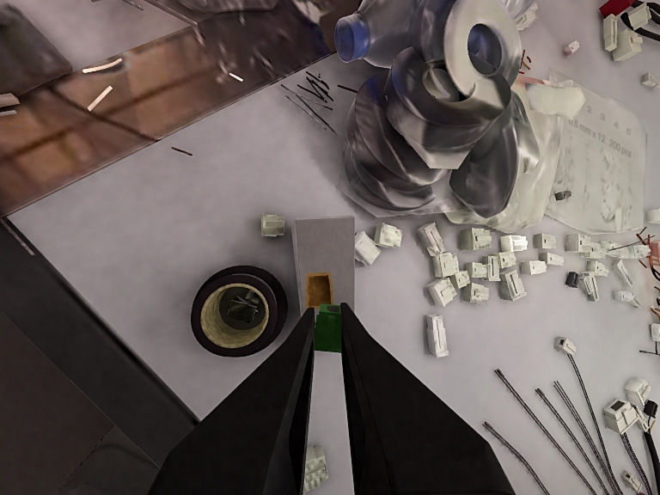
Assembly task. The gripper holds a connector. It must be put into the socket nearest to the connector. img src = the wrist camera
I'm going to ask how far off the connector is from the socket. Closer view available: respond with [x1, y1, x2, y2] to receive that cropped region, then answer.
[260, 230, 380, 350]
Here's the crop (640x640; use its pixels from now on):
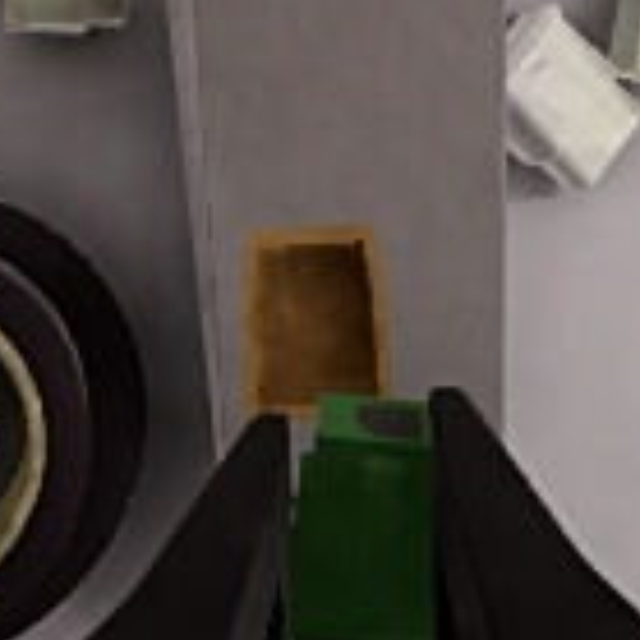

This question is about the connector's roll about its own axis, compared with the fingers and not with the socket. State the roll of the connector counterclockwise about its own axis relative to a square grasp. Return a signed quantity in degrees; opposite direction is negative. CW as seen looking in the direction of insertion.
-8

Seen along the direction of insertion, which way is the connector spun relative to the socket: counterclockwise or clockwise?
It's spun clockwise.

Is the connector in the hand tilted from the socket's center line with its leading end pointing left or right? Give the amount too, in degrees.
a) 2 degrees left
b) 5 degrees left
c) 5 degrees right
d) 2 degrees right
c

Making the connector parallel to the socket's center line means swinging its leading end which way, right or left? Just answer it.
left

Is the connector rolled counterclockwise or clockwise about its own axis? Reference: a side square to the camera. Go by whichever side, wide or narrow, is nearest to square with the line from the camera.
clockwise

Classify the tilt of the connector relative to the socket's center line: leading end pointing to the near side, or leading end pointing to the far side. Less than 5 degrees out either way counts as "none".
none
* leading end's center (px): (370, 490)
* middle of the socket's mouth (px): (315, 325)
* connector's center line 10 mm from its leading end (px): (371, 558)
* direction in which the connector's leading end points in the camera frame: [-0.01, -0.28, 0.96]
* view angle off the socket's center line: 26 degrees
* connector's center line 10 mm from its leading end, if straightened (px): (381, 556)
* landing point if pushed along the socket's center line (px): (340, 323)
